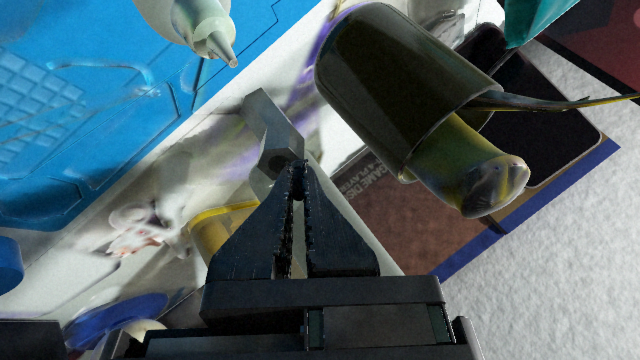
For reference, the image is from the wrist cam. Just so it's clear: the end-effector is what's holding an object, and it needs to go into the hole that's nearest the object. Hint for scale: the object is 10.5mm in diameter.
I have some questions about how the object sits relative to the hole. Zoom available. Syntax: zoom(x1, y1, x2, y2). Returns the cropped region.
zoom(230, 120, 360, 250)
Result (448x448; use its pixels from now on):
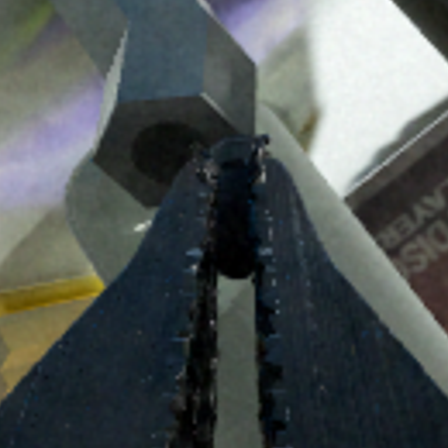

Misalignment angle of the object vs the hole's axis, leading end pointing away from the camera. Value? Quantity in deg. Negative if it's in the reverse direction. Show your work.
If it were straight, the object would be seen about 41° from end-on
It's seen about 31° from end-on
Its rear end leans 41 - 31 = 10° toward the camera, so its leading end points away from the camera
So: +10

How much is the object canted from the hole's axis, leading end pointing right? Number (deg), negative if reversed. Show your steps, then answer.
Leading end at (239, 161)
20 mm back along its center line: (236, 230)
If it were straight, that would be at (236, 248)
The difference has a component of 1.5 px left
At about 6.66 px/mm, that's 1.5 / 6.66 = 0.2 mm
Its rear end leans asin(0.2 / 20) = 1° that way, so its leading end points right
So: +1

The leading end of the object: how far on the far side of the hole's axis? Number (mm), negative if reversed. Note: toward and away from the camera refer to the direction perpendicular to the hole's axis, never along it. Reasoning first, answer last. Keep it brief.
Leading end at (239, 161), hole at (172, 154)
Gap along the axis ≈ 10.2 mm
Pushed straight in, it lands at (240, 122)
Its miss has a component of 36.7 px toward the camera
Scale that way ≈ 4.41 px/mm
Offset = 36.7 / 4.41 = 8.3 mm
So: -8.3

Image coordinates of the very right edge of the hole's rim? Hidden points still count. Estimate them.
(214, 157)

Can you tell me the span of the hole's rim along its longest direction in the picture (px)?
84 px

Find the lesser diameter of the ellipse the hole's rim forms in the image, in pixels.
62 px

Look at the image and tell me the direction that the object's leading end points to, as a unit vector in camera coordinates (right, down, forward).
[-0.03, -0.55, 0.84]

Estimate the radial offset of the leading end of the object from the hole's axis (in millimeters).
14.1 mm
